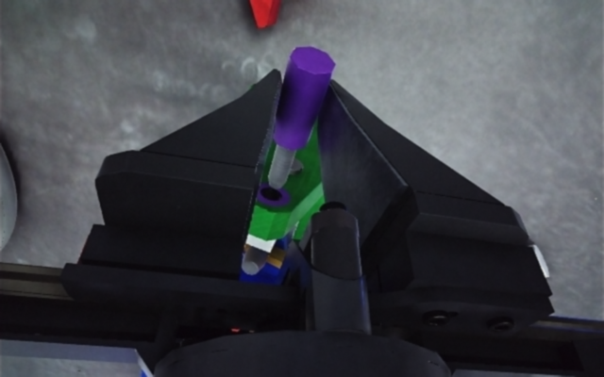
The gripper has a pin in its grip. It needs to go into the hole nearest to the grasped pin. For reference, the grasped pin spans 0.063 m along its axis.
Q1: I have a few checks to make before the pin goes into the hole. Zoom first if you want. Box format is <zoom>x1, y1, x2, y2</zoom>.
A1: <zoom>210, 110, 350, 250</zoom>
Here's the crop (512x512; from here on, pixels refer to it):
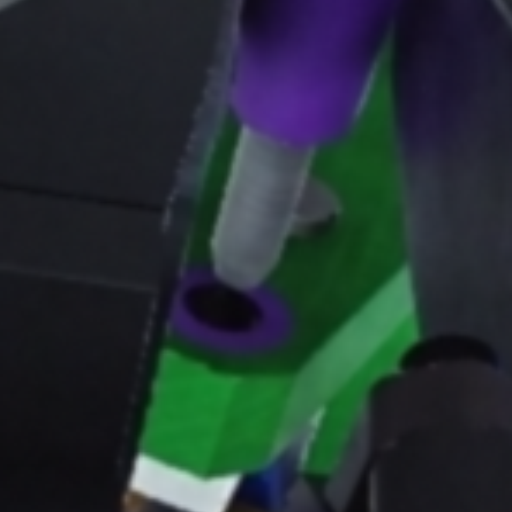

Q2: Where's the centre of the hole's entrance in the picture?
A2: (222, 308)

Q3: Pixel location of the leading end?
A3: (239, 270)

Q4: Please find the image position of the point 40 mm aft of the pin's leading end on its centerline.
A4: (315, 16)

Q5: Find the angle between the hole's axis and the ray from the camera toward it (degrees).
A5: 58 deg

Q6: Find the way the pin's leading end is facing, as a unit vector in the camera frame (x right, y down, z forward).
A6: [-0.24, 0.61, 0.76]

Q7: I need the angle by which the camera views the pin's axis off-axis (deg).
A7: 40 deg

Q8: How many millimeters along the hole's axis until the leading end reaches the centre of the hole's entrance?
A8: 8.0 mm

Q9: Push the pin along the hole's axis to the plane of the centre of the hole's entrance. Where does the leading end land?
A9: (224, 325)

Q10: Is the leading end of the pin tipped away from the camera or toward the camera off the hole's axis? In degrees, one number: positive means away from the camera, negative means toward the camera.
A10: +20

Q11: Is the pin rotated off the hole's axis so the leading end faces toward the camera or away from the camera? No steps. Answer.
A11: Away

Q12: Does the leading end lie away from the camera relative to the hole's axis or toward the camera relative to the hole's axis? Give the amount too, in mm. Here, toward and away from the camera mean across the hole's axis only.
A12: Toward, 3.7 mm
